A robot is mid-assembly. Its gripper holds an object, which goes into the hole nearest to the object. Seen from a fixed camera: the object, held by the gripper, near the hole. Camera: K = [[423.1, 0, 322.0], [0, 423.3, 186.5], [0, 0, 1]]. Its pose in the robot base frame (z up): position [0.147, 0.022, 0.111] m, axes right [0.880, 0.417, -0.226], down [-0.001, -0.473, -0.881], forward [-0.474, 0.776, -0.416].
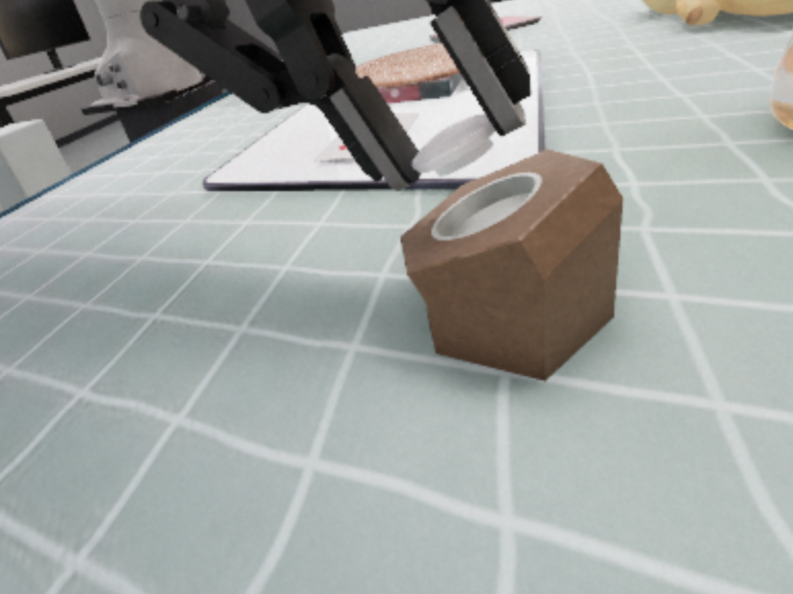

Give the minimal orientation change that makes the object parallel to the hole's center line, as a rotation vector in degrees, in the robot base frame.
[1, 0, 0]
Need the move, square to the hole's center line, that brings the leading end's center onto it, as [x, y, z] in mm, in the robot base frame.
[-2.5, -1.0, -1.1]
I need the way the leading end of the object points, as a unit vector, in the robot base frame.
[0.45, -0.10, -0.89]
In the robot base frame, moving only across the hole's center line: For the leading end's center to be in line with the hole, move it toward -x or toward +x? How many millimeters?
-x, 2 mm
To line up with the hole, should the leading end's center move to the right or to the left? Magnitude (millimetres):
Left, 3 mm
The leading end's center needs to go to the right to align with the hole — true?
No
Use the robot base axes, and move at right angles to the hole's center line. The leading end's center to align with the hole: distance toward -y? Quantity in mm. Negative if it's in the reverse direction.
1
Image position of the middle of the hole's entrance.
[482, 205]
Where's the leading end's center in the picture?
[464, 159]
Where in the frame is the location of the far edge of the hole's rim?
[475, 192]
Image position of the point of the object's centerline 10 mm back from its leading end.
[448, 133]
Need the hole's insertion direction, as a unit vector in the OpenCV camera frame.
[0.56, 0.82, 0.09]
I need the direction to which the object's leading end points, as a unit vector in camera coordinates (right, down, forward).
[0.56, 0.83, 0.08]
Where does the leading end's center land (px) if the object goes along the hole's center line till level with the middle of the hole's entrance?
[491, 200]
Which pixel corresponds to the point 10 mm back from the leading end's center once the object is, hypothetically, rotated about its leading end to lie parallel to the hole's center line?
[448, 133]
